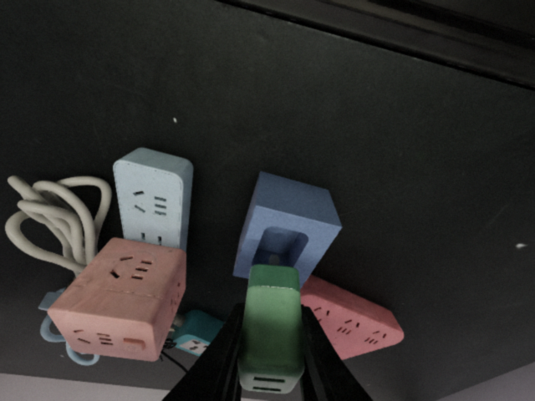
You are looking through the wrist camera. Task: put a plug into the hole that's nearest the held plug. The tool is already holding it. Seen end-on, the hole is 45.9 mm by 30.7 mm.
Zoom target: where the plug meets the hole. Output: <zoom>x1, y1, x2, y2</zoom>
<zoom>110, 131, 380, 401</zoom>
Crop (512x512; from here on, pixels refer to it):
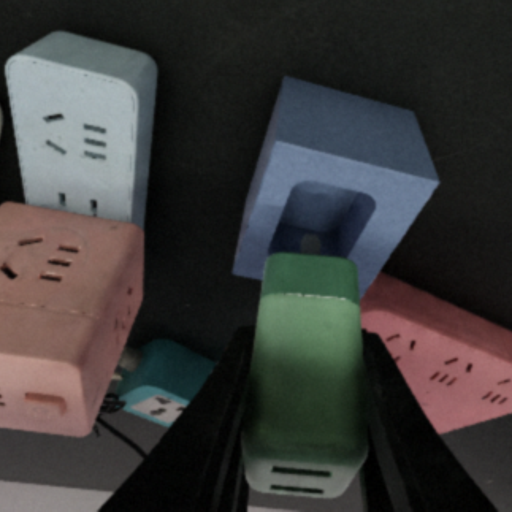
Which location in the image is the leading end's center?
(309, 246)
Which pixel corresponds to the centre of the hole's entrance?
(318, 230)
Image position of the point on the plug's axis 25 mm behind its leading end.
(306, 320)
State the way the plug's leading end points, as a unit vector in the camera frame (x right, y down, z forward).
[0.06, -0.64, 0.77]
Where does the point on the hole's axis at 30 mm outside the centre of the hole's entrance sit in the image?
(319, 306)
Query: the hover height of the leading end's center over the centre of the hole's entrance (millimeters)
11.4
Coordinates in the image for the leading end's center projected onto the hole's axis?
(319, 256)
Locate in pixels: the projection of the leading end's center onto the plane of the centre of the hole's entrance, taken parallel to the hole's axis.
(309, 221)
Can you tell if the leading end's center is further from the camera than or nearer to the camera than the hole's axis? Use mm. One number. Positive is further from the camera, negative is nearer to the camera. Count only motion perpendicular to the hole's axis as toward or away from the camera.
-5.1
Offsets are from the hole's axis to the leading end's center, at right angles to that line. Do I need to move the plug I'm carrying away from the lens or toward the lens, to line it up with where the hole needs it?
I need to move it away from the lens.
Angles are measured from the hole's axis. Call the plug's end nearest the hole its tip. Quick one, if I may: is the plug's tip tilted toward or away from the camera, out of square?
Toward
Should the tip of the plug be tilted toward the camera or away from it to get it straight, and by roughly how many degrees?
Away from the camera, 4°
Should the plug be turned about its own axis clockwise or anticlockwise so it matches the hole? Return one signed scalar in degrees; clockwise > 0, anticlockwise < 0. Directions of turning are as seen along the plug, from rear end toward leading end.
13
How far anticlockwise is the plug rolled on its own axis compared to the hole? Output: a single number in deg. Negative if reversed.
13
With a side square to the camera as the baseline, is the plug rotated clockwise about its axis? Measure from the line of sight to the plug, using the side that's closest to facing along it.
Yes
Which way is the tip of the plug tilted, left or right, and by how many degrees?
Right, 2 degrees
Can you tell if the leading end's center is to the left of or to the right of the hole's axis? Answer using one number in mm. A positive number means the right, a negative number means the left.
-3.3
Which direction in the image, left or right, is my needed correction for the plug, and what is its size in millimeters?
Right, 3.3 mm
